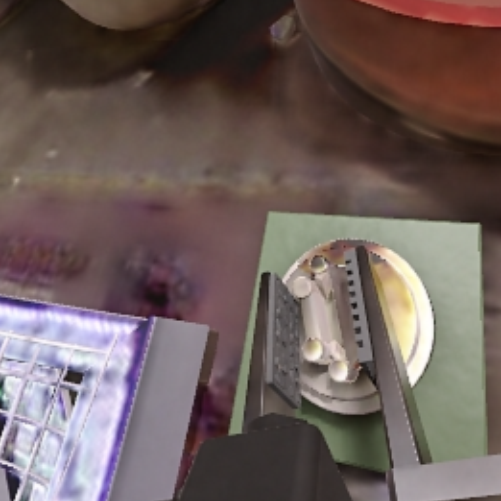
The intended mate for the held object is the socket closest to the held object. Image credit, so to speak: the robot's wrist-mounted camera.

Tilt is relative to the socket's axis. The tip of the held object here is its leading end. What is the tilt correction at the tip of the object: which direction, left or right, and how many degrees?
Left, 5.1°
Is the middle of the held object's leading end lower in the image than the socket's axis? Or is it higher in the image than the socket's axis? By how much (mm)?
Lower, 1.0 mm
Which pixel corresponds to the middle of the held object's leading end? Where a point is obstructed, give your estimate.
(348, 320)
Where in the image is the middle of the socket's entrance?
(352, 320)
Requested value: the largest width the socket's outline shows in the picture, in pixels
169 px
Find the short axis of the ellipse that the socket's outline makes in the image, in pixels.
157 px
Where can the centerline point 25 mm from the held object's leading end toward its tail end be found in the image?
(332, 312)
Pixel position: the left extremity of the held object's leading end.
(274, 322)
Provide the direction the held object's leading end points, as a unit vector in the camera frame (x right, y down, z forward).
[0.34, 0.41, 0.85]
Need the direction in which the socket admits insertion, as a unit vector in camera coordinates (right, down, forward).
[0.25, 0.40, 0.88]
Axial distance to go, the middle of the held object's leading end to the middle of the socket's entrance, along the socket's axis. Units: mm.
Unclear when looking along the axis: probably 11 to 31 mm. A side view would help.
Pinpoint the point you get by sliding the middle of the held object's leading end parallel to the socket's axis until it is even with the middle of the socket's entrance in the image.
(353, 323)
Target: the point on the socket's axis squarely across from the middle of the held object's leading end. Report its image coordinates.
(348, 317)
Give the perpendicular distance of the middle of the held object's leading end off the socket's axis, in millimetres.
1.0 mm
